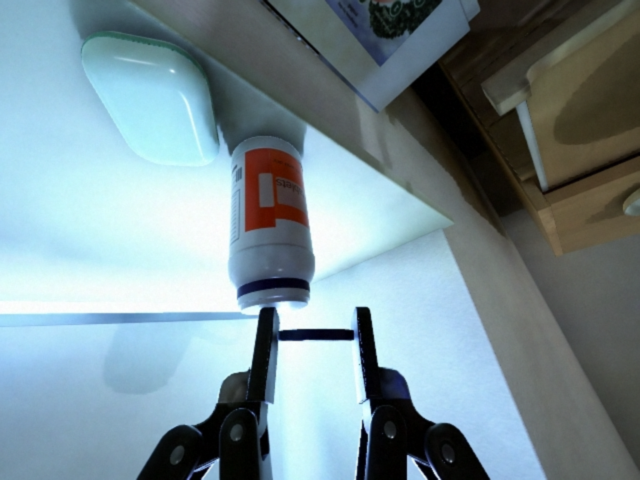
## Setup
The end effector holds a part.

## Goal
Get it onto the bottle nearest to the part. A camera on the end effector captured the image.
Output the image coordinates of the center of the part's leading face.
(316, 330)

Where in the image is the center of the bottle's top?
(275, 309)

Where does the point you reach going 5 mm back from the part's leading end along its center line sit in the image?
(316, 341)

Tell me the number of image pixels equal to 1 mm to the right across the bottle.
1.9

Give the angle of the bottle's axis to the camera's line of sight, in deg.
80°

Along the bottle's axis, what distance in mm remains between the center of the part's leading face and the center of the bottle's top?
13.6 mm

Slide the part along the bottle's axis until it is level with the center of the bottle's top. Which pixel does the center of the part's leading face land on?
(313, 303)

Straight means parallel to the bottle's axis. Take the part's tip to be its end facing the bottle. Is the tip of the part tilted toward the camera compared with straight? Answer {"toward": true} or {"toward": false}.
{"toward": true}

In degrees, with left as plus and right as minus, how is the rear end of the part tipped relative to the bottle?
+8°

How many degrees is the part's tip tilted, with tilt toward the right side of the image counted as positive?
8°

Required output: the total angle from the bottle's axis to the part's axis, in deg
8°
